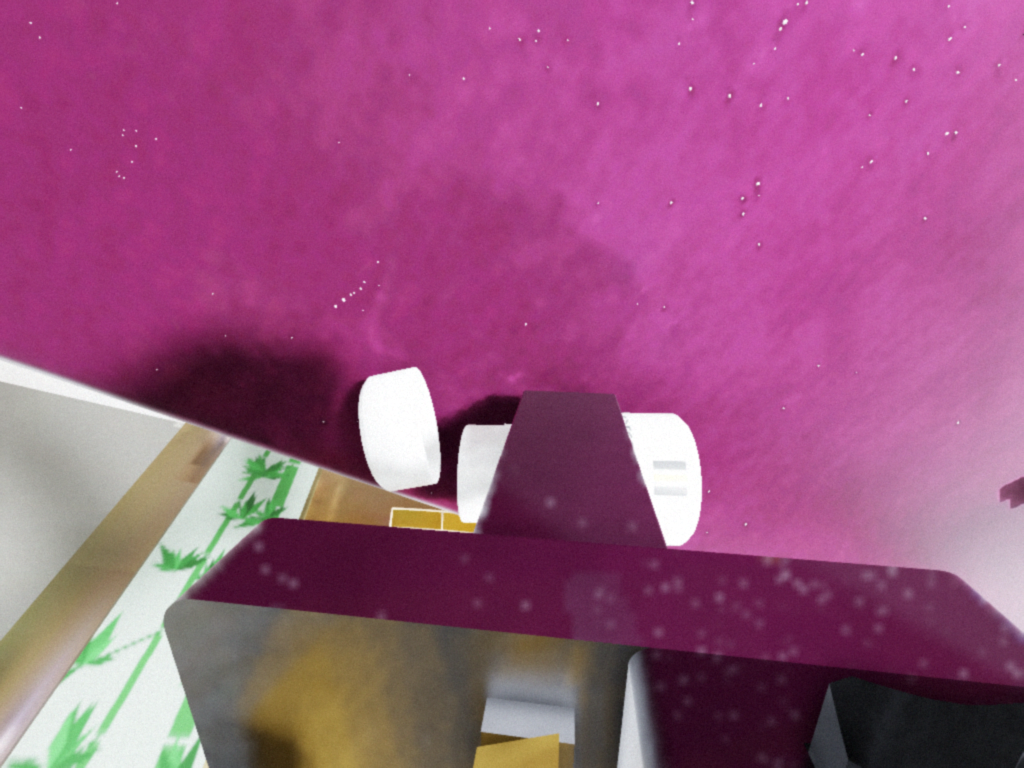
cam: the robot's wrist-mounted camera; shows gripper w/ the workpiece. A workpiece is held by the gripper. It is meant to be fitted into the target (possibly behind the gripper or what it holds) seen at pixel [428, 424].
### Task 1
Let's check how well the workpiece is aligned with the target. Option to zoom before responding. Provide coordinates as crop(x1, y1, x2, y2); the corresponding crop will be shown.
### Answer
crop(380, 310, 740, 670)
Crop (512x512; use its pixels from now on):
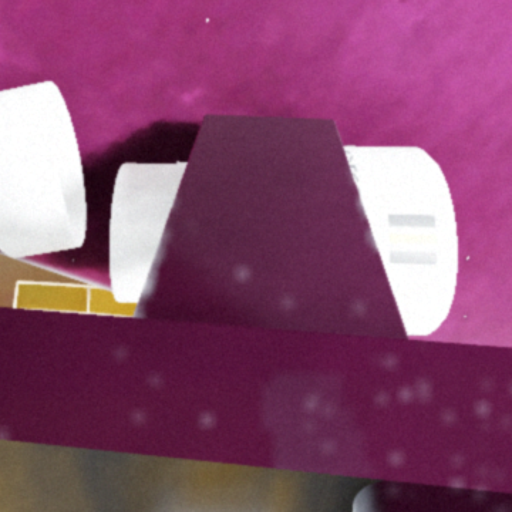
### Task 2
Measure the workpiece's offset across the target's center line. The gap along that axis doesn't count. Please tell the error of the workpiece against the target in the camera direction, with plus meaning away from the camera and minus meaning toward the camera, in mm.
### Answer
+4.8 mm
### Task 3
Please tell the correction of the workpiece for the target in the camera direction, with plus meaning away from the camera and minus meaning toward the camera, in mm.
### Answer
-4.8 mm
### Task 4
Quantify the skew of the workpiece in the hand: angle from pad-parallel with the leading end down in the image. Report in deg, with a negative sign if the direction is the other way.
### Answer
0.1
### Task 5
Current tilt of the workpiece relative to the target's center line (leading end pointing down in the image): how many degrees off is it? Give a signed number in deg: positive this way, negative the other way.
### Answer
-12.0
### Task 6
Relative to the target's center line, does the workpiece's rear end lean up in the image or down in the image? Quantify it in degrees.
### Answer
12.0° down
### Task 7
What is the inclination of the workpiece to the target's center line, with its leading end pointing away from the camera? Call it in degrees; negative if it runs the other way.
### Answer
3.6
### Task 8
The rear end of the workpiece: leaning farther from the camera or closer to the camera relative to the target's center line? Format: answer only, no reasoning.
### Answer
Closer
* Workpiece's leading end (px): (120, 231)
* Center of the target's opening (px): (69, 162)
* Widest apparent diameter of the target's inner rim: 142 px
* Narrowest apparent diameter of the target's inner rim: 24 px
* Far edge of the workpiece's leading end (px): (130, 226)
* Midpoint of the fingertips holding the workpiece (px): (263, 231)
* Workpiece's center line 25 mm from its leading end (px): (252, 234)
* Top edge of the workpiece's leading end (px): (123, 163)
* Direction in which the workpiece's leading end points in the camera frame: [-1.00, -0.01, 0.05]
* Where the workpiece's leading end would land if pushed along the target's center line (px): (86, 238)
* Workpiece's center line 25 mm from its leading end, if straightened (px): (248, 206)
